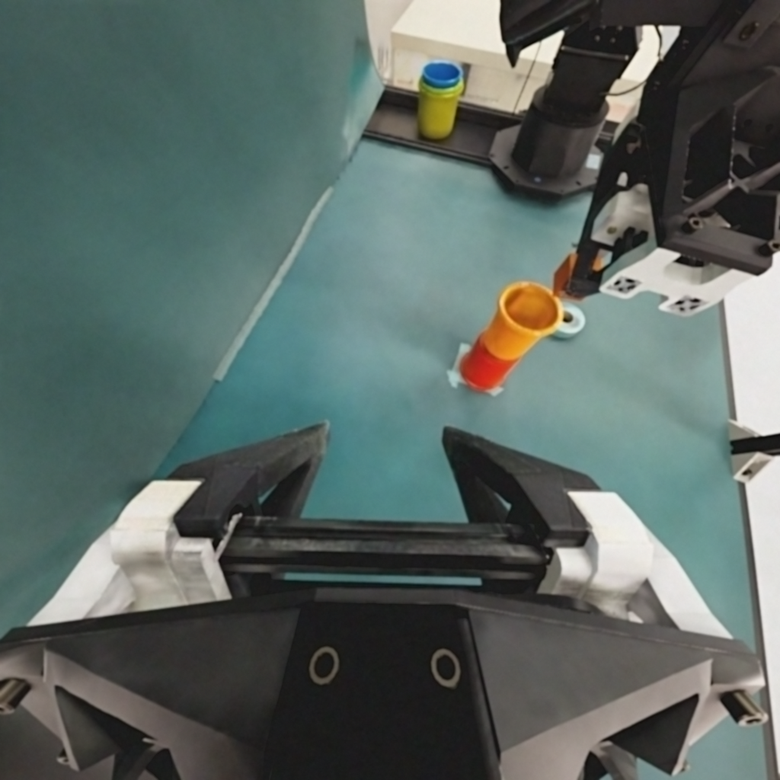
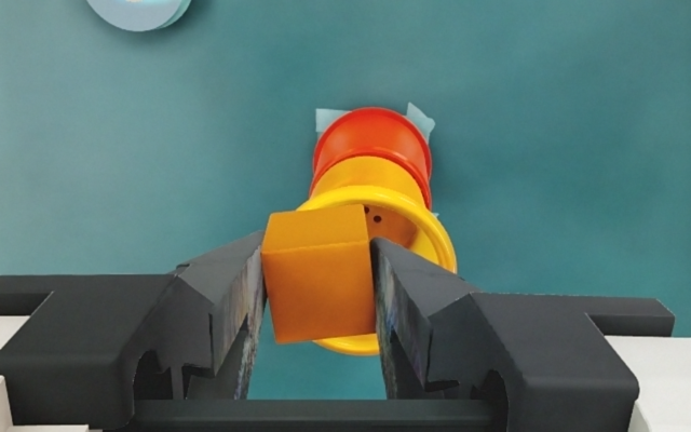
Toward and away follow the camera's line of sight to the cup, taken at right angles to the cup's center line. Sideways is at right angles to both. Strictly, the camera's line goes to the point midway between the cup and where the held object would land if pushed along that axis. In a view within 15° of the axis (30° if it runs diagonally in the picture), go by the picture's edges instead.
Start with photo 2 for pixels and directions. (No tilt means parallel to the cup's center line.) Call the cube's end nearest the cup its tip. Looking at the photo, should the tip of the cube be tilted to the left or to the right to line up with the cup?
To the right.

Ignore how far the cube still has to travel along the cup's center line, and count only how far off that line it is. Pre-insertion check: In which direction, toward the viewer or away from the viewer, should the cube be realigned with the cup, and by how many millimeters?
Away from the viewer, 18 mm

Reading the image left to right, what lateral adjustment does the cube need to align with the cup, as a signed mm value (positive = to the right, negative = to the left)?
+13 mm

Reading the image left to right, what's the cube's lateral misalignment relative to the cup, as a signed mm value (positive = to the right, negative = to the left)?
-13 mm
